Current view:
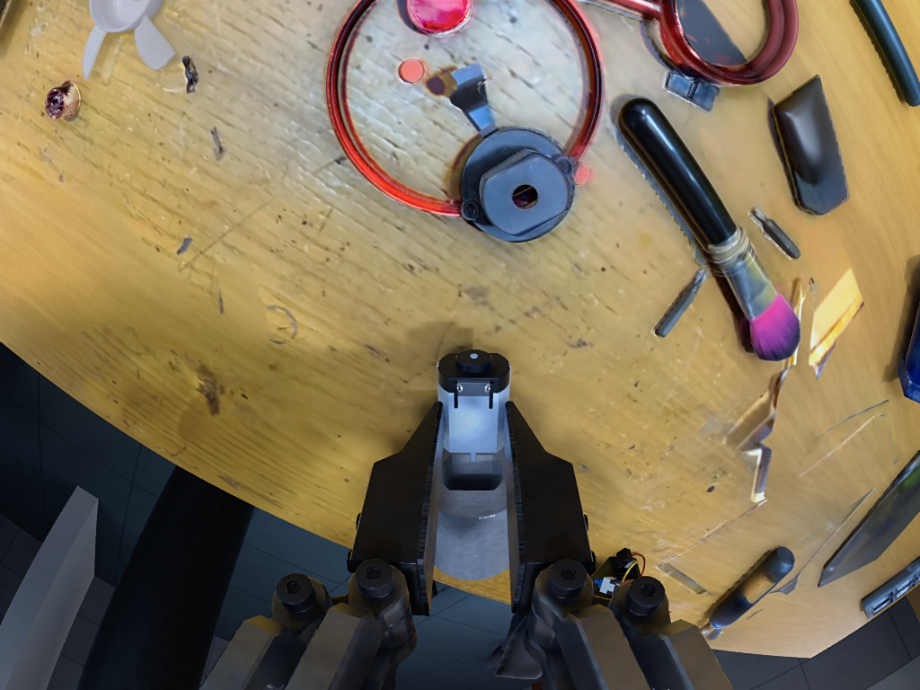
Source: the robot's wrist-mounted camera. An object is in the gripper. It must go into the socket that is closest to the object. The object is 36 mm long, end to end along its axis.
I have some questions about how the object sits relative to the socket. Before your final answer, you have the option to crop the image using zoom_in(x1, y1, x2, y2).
zoom_in(340, 280, 570, 510)
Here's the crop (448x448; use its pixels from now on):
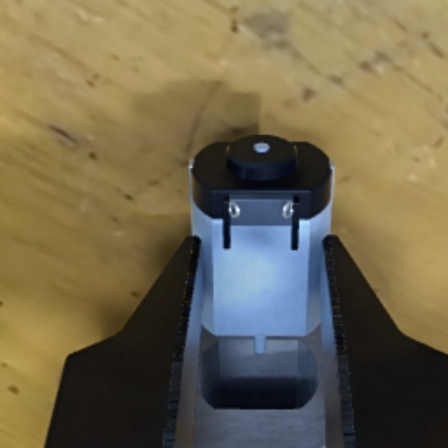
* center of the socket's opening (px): (257, 373)

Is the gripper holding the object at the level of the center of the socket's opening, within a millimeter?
no

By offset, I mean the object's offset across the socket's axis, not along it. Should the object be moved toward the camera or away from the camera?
away from the camera

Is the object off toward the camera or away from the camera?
toward the camera
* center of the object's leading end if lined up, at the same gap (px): (257, 336)

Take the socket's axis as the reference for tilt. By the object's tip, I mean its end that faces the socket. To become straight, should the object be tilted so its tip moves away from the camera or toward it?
It should be tilted so its tip moves away from the camera.

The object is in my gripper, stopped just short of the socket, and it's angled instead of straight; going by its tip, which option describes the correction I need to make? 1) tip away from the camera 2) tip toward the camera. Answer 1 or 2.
1
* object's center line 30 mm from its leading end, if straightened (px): (258, 200)
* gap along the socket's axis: 0.0089 m
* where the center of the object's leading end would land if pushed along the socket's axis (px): (260, 387)

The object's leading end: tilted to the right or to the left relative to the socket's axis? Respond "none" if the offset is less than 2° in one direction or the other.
none
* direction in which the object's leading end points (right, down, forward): [0.01, 0.90, 0.43]
